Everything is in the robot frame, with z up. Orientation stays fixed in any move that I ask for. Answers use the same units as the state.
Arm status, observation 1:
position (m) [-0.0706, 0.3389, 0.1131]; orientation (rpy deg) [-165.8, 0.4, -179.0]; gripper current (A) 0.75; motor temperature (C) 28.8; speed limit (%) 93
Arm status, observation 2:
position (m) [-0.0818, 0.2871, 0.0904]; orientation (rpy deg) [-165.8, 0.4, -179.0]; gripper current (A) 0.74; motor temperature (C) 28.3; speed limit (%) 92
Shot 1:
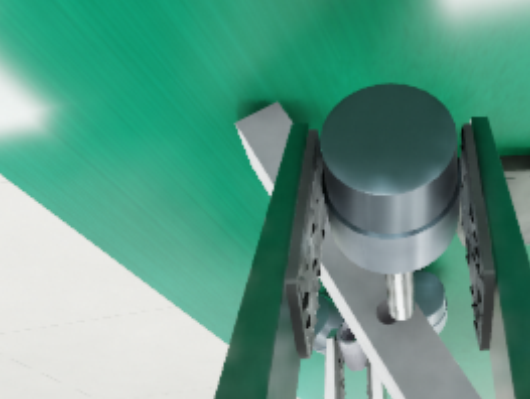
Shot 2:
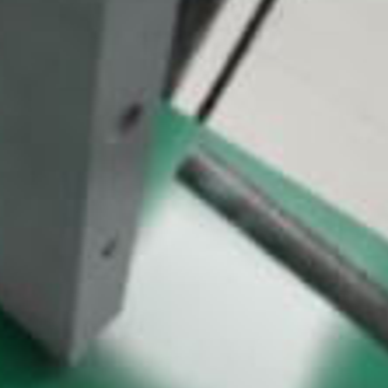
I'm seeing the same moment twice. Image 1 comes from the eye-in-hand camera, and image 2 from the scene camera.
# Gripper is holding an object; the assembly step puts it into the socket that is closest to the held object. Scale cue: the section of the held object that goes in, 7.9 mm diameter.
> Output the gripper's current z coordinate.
0.0904
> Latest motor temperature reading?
28.3 C
